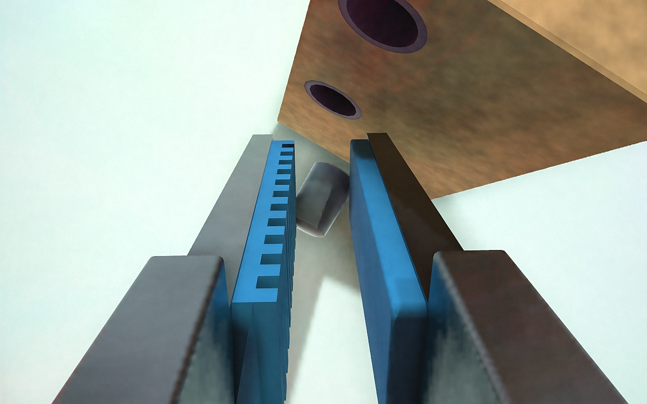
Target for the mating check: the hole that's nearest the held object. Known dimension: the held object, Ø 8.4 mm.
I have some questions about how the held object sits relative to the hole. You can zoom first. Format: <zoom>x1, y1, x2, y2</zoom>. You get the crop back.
<zoom>250, 60, 480, 290</zoom>
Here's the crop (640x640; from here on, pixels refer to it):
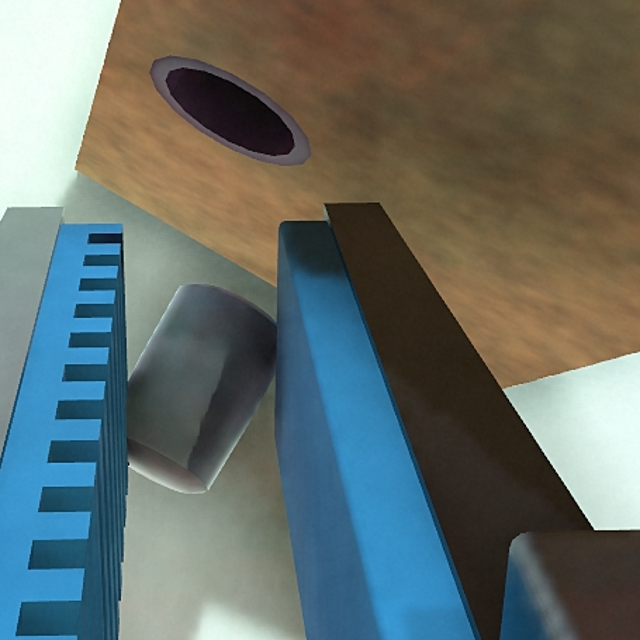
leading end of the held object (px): (236, 311)
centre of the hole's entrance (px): (229, 113)
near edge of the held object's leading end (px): (248, 295)
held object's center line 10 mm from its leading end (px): (167, 439)
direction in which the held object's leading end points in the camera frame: [0.46, -0.85, 0.24]
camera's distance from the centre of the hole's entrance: 9.1 cm
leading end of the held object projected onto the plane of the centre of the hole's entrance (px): (312, 173)
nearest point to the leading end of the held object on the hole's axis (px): (149, 253)

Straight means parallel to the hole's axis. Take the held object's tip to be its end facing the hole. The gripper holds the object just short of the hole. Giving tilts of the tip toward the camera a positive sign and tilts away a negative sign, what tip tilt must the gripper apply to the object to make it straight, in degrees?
+4°

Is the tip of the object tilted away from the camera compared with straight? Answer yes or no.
yes

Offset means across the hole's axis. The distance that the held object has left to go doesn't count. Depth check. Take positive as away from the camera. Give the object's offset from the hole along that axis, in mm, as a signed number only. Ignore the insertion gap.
+2.2

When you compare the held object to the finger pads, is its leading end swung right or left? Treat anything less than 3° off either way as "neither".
right
